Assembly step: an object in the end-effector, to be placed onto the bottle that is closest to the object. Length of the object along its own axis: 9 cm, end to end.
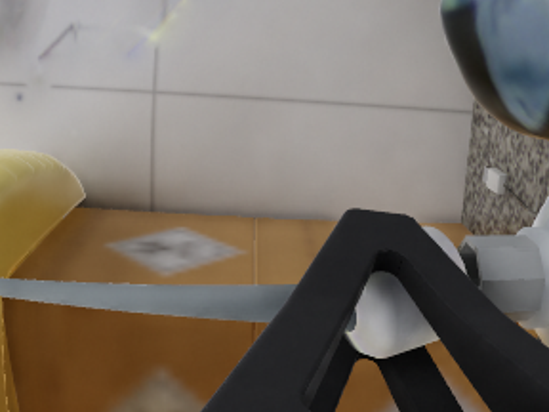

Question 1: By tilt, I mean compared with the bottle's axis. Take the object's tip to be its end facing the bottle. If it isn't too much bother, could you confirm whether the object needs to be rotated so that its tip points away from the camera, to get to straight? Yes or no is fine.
No

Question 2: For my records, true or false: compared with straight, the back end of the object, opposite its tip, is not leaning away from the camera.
True

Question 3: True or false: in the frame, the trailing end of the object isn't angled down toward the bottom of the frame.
False

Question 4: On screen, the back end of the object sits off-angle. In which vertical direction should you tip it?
Up

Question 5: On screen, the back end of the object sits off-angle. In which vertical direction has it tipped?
Down
